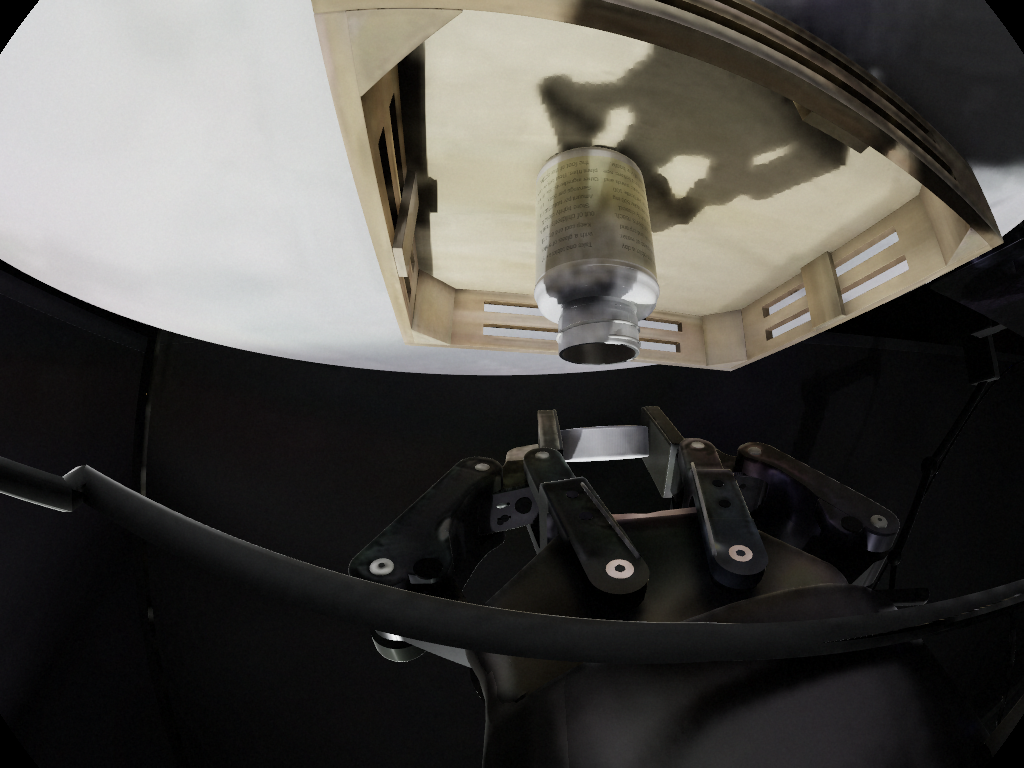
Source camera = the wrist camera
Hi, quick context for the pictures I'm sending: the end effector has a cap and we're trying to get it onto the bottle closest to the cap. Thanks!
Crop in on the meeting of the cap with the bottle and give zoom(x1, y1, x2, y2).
zoom(470, 310, 690, 530)
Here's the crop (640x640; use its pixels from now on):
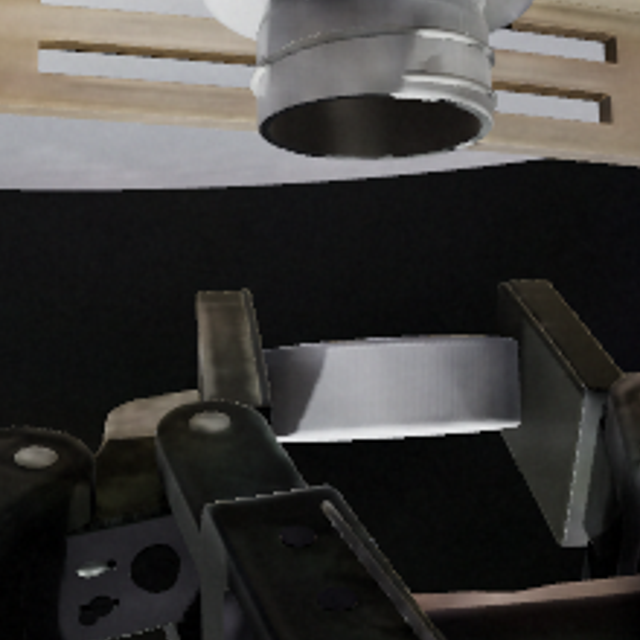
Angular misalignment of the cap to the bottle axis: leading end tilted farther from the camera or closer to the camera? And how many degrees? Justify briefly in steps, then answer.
If it were straight, the cap would be seen about 84° from end-on
It's seen about 85° from end-on
Its tail end leans 85 - 84 = 1° farther from the camera, so its leading end points closer to the camera
Answer: 1 degree closer
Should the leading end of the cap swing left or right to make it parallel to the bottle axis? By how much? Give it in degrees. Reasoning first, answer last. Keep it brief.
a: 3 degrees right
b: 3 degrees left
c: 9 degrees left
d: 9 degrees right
Leading end at (377, 353)
10 mm back along its center line: (381, 424)
If it were straight, that would be at (377, 424)
The difference has a component of 3.8 px right
At about 7.19 px/mm, that's 3.8 / 7.19 = 0.5 mm
Its tail end leans asin(0.5 / 10) = 3° that way, so its leading end points left
Answer: a
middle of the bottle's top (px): (375, 130)
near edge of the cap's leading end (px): (377, 338)
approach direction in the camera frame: [0.03, -0.98, 0.22]
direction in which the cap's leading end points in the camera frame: [-0.03, -0.98, 0.21]
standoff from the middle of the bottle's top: 32.8 mm
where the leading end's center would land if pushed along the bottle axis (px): (374, 126)
